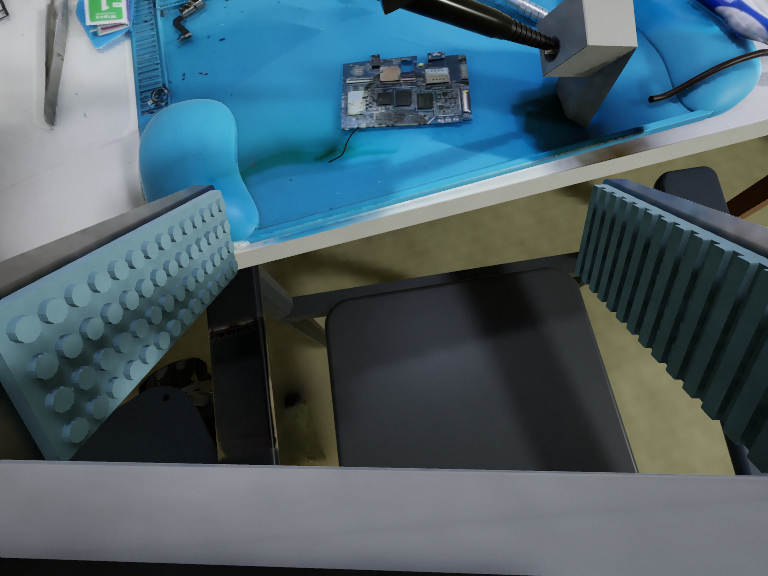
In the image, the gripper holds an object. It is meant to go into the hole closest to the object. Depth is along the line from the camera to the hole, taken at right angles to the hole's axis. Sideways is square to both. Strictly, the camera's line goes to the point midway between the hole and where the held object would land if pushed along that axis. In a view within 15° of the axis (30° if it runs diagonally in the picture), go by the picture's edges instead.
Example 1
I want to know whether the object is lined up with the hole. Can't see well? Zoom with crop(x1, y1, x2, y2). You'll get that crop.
crop(480, 0, 580, 100)
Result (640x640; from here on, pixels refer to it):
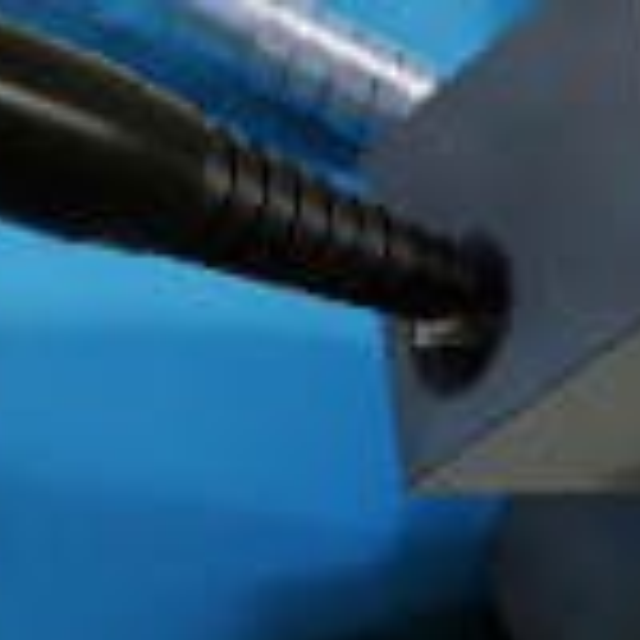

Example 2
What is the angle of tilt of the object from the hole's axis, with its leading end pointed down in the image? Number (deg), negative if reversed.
+10.8

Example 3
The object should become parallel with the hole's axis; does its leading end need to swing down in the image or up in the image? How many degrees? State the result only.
Up, 10.8°

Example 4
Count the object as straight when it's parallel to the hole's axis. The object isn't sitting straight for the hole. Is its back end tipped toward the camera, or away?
Toward

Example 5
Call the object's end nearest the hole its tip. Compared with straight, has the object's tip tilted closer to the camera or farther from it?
Farther from the camera.

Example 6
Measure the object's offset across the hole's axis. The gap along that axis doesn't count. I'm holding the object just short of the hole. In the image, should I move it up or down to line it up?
down

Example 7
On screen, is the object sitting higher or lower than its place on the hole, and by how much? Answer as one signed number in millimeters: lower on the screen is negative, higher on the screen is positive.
+2.3 mm

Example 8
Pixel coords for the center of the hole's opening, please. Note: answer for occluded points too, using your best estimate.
(460, 317)

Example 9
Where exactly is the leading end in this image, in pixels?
(449, 287)

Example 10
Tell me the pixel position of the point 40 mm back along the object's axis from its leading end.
(121, 167)

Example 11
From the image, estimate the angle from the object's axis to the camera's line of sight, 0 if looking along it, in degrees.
43.8°

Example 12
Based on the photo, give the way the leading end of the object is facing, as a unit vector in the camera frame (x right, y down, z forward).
[0.87, -0.06, 0.50]

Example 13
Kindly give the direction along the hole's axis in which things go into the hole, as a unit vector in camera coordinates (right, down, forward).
[0.93, -0.17, 0.32]

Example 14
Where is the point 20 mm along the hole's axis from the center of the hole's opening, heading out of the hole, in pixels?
(277, 313)

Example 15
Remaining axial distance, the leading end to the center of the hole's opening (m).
0.0031 m

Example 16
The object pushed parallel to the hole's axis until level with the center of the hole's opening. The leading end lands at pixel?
(477, 288)

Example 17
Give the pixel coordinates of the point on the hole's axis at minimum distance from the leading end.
(432, 317)
